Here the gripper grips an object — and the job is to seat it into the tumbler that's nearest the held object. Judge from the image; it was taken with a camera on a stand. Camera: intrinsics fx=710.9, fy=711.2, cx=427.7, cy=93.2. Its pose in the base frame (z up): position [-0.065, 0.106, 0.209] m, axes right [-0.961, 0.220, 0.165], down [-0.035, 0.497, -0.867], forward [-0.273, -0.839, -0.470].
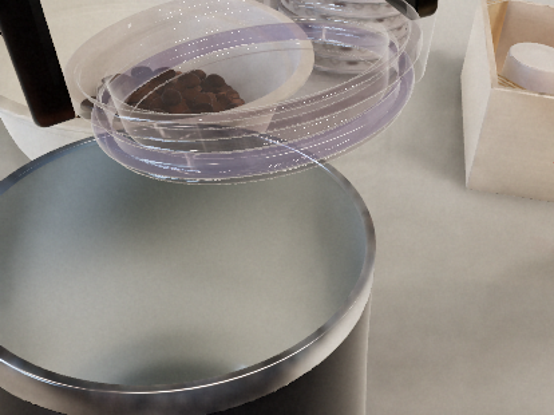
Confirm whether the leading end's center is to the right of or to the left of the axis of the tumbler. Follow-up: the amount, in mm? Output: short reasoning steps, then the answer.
Leading end at (262, 103), tumbler at (181, 226)
Gap along the axis ≈ 10.8 mm
Pushed straight in, it lands at (259, 141)
Its miss has a component of 74.5 px to the right
Scale that way ≈ 4.7 px/mm
Offset = 74.5 / 4.7 = 15.9 mm
So: 15.9 mm right
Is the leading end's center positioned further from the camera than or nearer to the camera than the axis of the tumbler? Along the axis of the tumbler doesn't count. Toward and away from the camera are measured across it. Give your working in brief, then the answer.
Leading end at (262, 103), tumbler at (181, 226)
Gap along the axis ≈ 10.8 mm
Pushed straight in, it lands at (259, 141)
Its miss has a component of 85.0 px further from the camera
Scale that way ≈ 2.71 px/mm
Offset = 85.0 / 2.71 = 31.4 mm
So: Further
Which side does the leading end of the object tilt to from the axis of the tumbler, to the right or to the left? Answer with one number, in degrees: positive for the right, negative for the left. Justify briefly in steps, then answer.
Leading end at (262, 103)
10 mm back along its center line: (254, 64)
If it were straight, that would be at (264, 65)
The difference has a component of 9.7 px to the left
At about 4.48 px/mm, that's 9.7 / 4.48 = 2.2 mm
Its top leans asin(2.2 / 10) = 13° that way, so its leading end points to the right
So: 13
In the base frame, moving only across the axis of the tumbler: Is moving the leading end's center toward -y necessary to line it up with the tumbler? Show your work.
Move to the right ≈ -15.8 mm, along [-1.00, 0.00, 0.00]
Move further from the camera ≈ -31.4 mm, along [0.00, -1.00, 0.00]
y: -15.8 × 0.0 + -31.4 × -1.0 = 31.4 mm
So: No
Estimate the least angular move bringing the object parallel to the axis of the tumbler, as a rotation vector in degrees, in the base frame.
[-4, -12, 0]
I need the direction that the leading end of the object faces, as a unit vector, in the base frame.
[-0.22, 0.08, -0.97]
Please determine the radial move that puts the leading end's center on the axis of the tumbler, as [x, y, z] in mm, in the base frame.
[15.9, 31.4, 0.0]
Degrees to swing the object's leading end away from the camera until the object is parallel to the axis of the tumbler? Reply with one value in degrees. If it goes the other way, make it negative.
5
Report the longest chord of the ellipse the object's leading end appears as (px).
306
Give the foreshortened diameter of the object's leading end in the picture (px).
132
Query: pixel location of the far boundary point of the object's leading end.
(260, 48)
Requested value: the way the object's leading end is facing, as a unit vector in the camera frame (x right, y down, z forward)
[0.06, 0.89, 0.45]
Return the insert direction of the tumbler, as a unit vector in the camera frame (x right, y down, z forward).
[-0.17, 0.87, 0.47]
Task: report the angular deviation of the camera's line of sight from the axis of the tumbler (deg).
50
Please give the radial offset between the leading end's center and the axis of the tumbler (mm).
35.2
